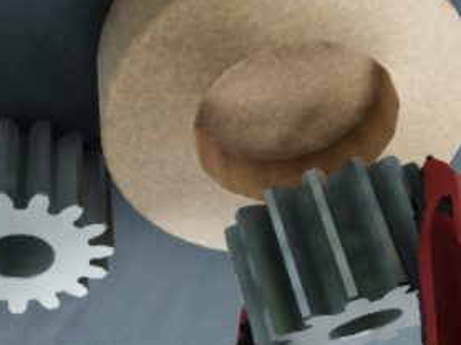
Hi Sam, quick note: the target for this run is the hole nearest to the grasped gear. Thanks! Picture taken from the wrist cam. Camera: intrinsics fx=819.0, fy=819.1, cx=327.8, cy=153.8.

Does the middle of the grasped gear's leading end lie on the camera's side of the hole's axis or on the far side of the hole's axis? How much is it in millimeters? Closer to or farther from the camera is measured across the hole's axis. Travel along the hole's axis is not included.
Far side, 0.2 mm

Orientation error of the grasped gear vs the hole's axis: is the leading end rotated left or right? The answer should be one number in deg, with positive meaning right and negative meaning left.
-1.5

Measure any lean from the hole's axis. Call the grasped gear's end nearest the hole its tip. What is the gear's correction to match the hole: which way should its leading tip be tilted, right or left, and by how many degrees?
Right, 1.5 degrees

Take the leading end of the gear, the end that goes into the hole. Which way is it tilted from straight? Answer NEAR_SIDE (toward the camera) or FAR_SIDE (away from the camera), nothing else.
NEAR_SIDE

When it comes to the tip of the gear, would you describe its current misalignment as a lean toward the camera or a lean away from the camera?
Toward
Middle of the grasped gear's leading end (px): [324, 207]
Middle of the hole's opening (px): [298, 127]
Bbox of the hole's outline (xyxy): [192, 41, 399, 201]
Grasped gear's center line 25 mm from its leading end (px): [364, 323]
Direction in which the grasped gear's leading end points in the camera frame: [-0.31, -0.86, 0.41]
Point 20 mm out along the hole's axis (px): [318, 190]
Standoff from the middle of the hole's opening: 25.0 mm
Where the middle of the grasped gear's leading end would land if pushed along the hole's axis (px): [299, 128]
